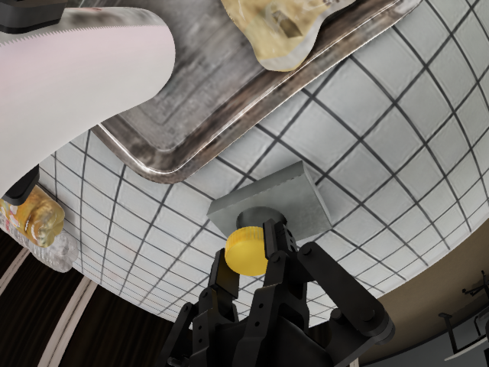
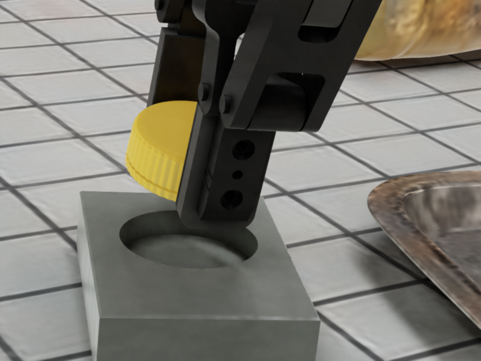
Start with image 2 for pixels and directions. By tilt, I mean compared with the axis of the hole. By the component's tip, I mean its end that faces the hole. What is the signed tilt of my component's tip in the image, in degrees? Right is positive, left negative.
-6°
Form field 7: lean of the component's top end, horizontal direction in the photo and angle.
Right, 6°
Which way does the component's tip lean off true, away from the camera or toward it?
Away
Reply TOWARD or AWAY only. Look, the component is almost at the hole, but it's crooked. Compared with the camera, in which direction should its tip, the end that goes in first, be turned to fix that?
TOWARD
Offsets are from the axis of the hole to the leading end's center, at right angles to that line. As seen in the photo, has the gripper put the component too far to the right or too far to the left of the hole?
It has put it too far to the left.
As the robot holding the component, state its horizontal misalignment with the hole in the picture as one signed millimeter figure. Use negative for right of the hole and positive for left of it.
+1.4 mm
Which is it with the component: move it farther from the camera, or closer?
Move it closer to the camera, 6.8 mm.
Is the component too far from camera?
Yes
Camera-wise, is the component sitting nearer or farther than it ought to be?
farther
